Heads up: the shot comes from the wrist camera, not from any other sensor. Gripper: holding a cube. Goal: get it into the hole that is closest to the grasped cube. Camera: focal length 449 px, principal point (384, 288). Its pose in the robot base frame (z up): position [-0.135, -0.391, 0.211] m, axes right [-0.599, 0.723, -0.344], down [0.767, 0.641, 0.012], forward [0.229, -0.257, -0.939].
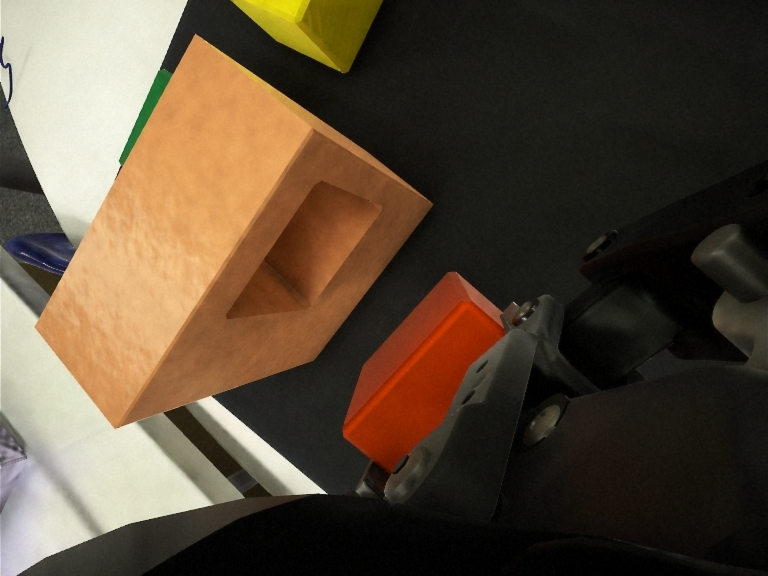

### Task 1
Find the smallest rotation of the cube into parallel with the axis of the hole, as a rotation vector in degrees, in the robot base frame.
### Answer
[19, 0, 4]
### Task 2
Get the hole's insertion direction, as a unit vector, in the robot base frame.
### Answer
[0.00, -1.00, 0.00]
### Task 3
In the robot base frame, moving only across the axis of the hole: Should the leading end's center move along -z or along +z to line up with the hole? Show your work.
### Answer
Move down in the image ≈ -0.3 mm, along [0.96, 0.00, 0.29]
Move farther from the camera ≈ 2.2 mm, along [0.29, 0.00, -0.96]
z: -0.3 × 0.29 + 2.2 × -0.96 = -2.2 mm
Answer: -z
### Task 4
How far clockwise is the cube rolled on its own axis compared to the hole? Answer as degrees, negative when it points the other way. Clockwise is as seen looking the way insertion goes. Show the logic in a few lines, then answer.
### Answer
Across its leading end, its midline runs from (351, 394) to (456, 280)
Matched to the hole, that would run from (352, 392) to (456, 281)
So it's rolled about 3° clockwise
Answer: 3
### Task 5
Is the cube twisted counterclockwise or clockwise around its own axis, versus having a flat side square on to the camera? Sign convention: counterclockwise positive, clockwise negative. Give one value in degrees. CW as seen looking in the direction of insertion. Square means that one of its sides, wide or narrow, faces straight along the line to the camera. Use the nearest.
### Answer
15
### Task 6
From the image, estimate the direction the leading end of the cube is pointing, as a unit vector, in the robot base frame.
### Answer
[-0.06, -0.95, 0.32]
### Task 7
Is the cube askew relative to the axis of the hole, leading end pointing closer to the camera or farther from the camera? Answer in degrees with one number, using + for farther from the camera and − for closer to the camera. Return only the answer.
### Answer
-19
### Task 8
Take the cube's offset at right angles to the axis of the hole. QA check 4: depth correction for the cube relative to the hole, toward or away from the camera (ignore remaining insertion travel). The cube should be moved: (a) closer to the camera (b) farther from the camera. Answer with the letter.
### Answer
b
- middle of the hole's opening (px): (312, 256)
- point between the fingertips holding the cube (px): (470, 391)
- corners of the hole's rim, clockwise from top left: (318, 178), (384, 207), (309, 309), (222, 319)
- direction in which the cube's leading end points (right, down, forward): [-0.76, -0.65, -0.07]
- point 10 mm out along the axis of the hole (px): (333, 275)
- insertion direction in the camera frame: [-0.72, -0.64, 0.26]
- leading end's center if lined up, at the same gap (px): (403, 339)
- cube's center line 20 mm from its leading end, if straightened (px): (451, 385)
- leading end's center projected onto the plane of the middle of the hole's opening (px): (310, 255)
